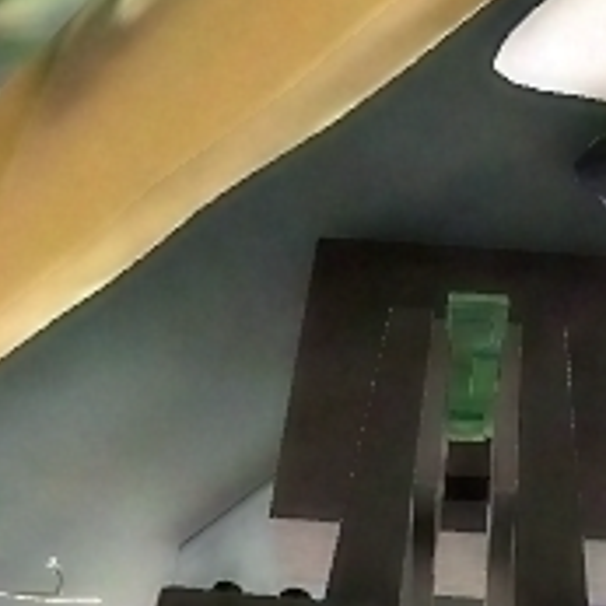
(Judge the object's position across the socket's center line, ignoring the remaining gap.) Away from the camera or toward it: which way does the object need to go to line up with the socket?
away
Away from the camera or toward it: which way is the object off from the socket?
toward
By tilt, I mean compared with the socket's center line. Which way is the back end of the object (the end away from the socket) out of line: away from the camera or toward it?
Toward it
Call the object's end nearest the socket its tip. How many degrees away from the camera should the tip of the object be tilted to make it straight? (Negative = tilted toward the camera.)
-3.2°
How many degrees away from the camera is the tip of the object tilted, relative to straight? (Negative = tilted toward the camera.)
3.2°
